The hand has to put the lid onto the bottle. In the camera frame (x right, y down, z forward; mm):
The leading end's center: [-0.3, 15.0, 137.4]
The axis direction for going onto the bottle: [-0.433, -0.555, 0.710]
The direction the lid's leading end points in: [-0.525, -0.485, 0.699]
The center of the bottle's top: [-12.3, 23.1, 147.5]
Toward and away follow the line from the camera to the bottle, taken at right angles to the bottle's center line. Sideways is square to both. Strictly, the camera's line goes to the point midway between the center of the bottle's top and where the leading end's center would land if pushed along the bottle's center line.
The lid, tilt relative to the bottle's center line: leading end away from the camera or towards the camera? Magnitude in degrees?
0 degrees
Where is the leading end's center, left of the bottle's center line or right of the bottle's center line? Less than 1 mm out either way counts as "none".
Right
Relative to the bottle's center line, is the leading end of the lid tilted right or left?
Left
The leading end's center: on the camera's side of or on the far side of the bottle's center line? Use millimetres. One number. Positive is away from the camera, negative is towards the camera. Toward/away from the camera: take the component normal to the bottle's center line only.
-8.5
